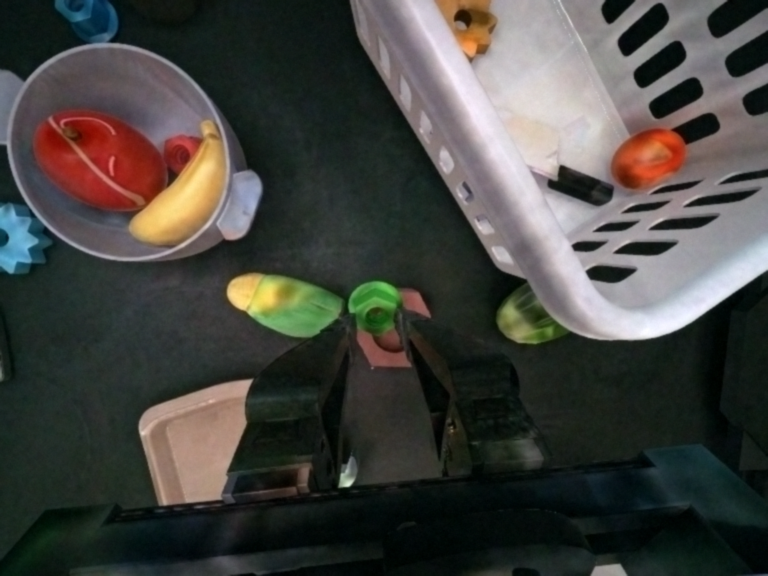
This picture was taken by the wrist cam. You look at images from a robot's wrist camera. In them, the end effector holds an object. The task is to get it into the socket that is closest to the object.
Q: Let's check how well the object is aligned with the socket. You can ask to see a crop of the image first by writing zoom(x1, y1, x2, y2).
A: zoom(280, 200, 440, 360)
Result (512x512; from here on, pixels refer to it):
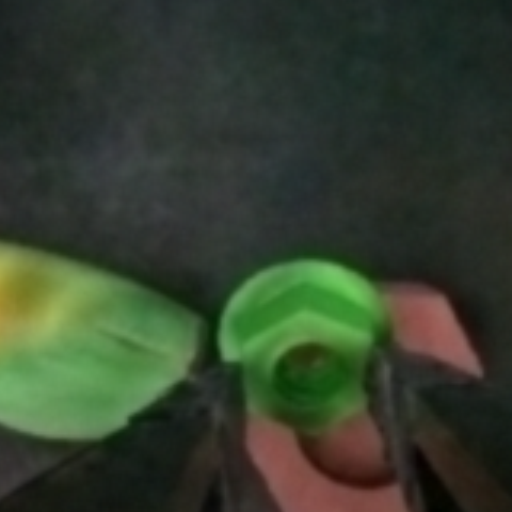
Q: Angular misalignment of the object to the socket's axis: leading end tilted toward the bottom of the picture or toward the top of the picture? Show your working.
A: Leading end at (306, 337)
10 mm back along its center line: (308, 365)
If it were straight, that would be at (307, 346)
The difference has a component of 19.8 px toward the bottom of the picture
At about 5.49 px/mm, that's 19.8 / 5.49 = 3.6 mm
Its rear end leans asin(3.6 / 10) = 21° that way, so its leading end points toward the top of the picture
Answer: up
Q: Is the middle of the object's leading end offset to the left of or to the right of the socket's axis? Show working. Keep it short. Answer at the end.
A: Leading end at (306, 337), socket at (368, 415)
Gap along the axis ≈ 23.7 mm
Pushed straight in, it lands at (305, 321)
Its miss has a component of 63.6 px to the left
Scale that way ≈ 4.49 px/mm
Offset = 63.6 / 4.49 = 14.2 mm
Answer: left
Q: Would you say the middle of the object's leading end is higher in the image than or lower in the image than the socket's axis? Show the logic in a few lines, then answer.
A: Leading end at (306, 337), socket at (368, 415)
Gap along the axis ≈ 23.7 mm
Pushed straight in, it lands at (305, 321)
Its miss has a component of 93.8 px toward the top of the picture
Scale that way ≈ 4.44 px/mm
Offset = 93.8 / 4.44 = 21.1 mm
Answer: higher
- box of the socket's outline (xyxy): [292, 339, 444, 489]
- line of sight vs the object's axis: 30°
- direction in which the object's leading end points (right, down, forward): [-0.07, -0.44, 0.90]
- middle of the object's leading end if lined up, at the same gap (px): (379, 444)
